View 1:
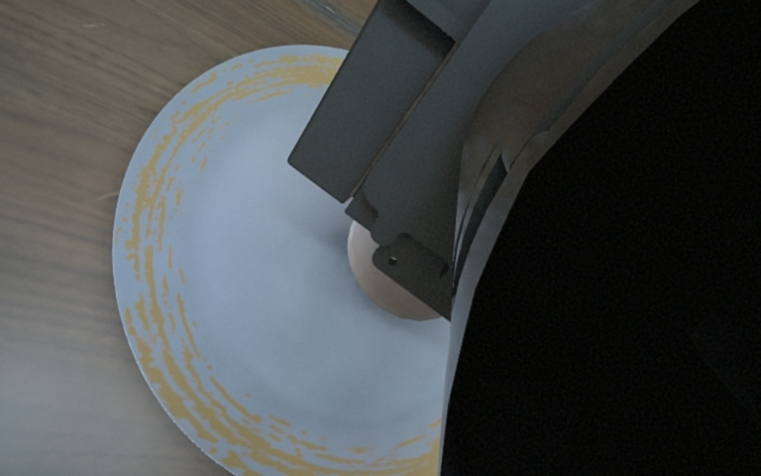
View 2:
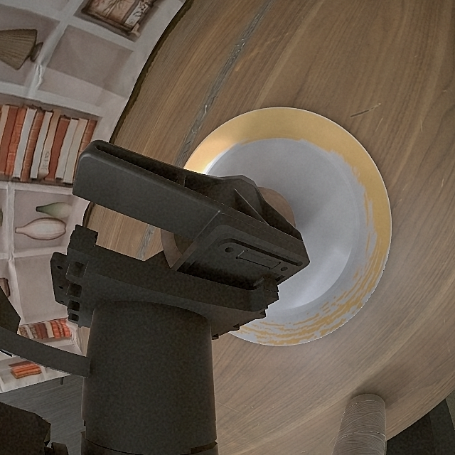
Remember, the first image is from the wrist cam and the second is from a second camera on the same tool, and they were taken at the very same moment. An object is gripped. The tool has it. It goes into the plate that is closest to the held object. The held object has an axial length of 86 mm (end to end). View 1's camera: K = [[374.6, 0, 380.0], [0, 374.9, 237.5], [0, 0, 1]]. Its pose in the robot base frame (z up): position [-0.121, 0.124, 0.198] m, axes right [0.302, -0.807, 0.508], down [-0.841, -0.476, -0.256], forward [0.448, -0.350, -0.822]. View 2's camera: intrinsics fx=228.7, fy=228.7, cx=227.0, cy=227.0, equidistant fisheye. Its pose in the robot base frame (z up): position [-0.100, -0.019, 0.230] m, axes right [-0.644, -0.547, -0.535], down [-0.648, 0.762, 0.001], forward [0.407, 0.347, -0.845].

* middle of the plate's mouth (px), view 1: (384, 244)
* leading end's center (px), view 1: (408, 256)
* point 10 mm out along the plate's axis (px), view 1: (393, 239)
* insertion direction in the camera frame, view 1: [-0.51, 0.26, 0.82]
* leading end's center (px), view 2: (261, 226)
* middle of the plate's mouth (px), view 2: (258, 226)
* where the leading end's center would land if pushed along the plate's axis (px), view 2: (269, 226)
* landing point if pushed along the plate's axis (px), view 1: (390, 263)
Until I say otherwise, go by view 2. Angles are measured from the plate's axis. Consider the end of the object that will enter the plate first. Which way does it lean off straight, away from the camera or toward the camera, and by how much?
Toward the camera, 11°
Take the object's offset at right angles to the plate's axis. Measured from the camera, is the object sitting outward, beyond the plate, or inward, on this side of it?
Inward
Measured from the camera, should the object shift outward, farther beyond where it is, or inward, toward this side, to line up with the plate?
Outward
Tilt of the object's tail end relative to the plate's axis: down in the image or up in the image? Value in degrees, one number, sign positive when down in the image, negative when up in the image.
4
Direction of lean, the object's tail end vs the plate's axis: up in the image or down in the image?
down
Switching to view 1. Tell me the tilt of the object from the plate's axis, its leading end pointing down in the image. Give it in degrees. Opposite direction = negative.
11
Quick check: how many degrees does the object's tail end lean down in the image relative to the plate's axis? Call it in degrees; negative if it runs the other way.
-11
